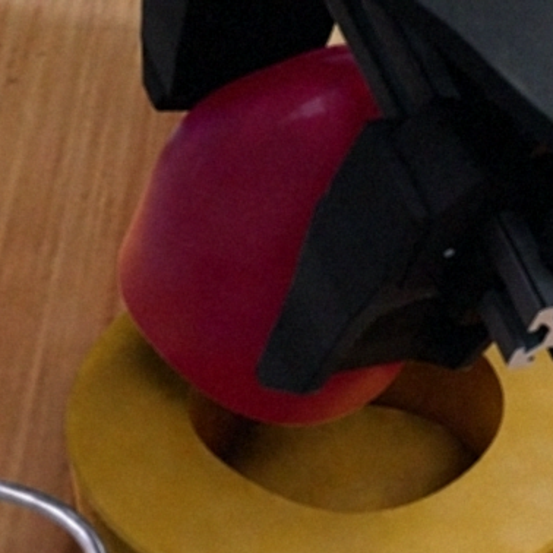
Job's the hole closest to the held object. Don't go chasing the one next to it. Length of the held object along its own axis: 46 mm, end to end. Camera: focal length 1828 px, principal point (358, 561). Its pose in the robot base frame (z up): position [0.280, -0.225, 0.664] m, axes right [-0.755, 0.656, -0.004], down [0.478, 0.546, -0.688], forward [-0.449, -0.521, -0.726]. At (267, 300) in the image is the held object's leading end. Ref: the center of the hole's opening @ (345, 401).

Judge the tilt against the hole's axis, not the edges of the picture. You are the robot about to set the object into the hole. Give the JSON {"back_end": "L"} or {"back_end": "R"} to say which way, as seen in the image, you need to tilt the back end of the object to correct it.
{"back_end": "L"}

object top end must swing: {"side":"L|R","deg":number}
{"side":"L","deg":16}

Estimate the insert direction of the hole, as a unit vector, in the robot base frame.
[0.00, 0.00, -1.00]

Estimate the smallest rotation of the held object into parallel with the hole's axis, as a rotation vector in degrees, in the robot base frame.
[20, 5, 0]

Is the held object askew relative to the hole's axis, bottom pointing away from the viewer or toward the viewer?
Away

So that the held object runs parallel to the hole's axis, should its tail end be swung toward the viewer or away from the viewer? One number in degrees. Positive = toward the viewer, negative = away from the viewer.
-12

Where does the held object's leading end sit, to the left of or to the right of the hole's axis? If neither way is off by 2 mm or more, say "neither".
Left

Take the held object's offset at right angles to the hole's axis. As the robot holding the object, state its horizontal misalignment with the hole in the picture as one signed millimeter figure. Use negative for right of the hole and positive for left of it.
+10.3 mm

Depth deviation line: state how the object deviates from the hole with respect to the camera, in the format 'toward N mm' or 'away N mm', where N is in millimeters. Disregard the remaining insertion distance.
away 13.0 mm

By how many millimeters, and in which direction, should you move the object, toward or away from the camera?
13.0 mm toward the camera

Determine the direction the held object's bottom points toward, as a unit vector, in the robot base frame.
[0.09, -0.34, -0.94]

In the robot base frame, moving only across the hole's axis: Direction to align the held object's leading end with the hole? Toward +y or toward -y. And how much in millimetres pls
16.6 mm +y

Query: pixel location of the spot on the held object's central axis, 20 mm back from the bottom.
(305, 205)

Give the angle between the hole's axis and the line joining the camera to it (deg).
48

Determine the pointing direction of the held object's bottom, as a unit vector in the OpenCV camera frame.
[-0.29, 0.51, 0.81]

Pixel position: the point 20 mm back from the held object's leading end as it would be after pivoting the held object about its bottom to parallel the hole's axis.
(261, 179)

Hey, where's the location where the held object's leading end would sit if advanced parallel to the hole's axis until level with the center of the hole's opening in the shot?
(269, 342)
